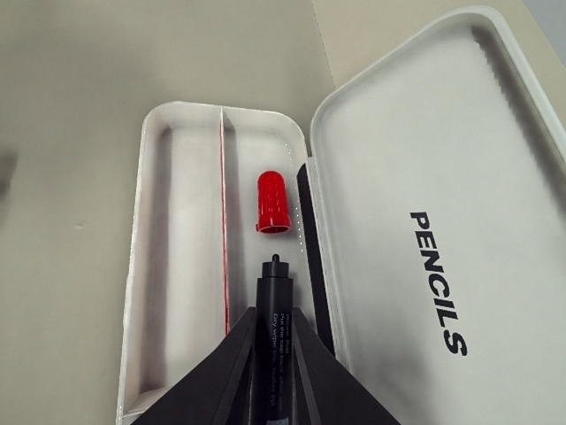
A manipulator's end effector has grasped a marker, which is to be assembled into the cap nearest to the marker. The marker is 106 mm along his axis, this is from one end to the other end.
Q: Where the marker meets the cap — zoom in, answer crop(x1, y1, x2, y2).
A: crop(170, 200, 350, 380)
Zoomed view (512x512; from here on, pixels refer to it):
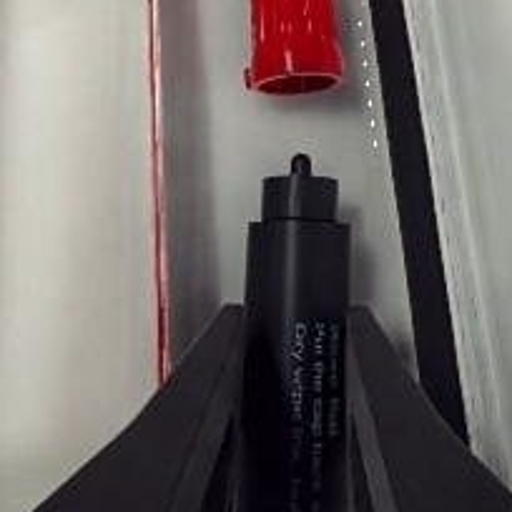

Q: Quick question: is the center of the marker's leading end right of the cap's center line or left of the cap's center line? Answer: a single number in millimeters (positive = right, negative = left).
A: -0.4
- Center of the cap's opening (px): (297, 85)
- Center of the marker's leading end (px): (301, 152)
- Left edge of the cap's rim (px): (257, 88)
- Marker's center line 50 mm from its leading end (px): (292, 476)
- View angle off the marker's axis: 80 deg
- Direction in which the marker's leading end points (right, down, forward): [0.02, -0.94, 0.34]
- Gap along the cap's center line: 13.0 mm
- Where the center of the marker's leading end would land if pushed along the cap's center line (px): (295, 82)
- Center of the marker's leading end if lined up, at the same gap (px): (303, 153)
